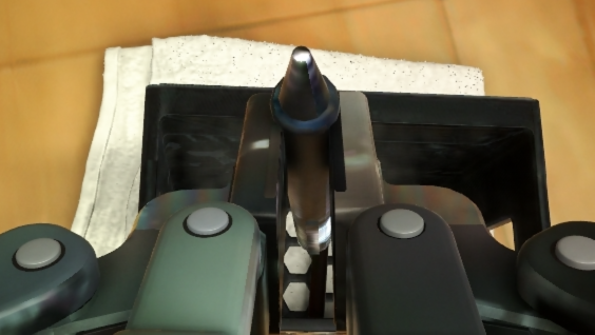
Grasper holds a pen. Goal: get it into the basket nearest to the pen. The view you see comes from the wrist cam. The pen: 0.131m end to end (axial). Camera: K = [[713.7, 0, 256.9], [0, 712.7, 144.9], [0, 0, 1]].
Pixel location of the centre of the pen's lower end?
(314, 236)

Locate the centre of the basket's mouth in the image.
(351, 216)

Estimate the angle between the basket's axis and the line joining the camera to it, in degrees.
15.4

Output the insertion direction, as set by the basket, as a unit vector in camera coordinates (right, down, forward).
[-0.08, 0.27, 0.96]

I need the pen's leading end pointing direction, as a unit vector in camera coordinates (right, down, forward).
[0.09, 0.30, 0.95]

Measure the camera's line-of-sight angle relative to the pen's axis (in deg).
10.4

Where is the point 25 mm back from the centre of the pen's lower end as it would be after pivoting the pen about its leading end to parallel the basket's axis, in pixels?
(328, 222)

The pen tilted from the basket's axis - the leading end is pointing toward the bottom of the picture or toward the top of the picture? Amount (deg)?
2.0° down

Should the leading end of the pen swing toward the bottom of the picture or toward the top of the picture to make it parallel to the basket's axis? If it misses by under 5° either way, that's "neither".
neither

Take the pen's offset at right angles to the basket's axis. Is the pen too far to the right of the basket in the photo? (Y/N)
N

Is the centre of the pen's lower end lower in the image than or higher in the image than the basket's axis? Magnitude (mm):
7.4 mm lower

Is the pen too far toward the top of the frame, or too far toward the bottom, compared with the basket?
Too far toward the bottom

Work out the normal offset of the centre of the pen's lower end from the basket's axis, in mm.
15.2
